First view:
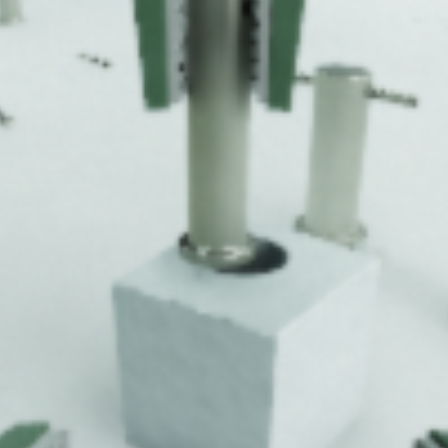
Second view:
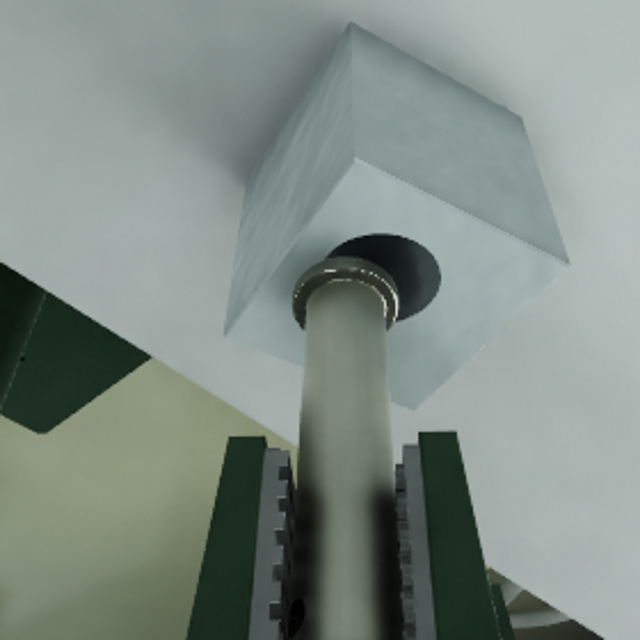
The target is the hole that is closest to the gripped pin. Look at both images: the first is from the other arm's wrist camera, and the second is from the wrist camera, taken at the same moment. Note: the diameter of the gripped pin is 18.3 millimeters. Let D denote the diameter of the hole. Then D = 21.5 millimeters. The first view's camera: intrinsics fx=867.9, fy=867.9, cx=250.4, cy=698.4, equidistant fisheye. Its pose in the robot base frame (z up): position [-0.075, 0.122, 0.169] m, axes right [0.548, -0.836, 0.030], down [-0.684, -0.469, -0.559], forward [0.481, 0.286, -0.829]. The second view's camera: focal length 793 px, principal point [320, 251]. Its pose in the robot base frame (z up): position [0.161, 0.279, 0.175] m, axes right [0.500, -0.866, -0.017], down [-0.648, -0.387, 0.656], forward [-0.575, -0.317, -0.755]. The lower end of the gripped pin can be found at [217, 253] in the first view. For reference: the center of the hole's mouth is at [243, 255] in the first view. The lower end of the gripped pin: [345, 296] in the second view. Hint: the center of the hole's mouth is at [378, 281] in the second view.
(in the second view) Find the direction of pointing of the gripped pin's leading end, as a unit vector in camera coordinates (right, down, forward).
[0.03, -0.61, 0.79]

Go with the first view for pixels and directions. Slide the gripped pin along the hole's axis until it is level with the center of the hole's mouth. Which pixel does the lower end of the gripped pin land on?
[217, 258]

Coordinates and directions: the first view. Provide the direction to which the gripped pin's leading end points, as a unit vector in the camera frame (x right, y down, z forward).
[-0.02, 0.61, 0.80]

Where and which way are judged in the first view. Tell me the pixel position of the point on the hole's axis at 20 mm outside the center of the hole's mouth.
[245, 178]

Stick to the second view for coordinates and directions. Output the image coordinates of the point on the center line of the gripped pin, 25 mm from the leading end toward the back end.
[345, 406]

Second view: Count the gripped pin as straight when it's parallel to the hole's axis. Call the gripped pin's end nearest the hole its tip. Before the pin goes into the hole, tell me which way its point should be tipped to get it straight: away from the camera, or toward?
Toward

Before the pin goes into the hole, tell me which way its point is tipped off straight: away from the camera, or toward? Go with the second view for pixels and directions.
Away

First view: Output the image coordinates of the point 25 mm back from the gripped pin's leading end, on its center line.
[218, 153]

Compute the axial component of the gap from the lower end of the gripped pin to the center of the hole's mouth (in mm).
1.4

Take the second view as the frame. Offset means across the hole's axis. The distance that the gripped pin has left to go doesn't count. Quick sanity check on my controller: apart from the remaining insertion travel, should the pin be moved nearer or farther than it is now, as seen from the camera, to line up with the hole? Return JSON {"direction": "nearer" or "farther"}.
{"direction": "nearer"}

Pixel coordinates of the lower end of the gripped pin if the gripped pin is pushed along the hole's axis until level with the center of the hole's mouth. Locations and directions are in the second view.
[345, 290]
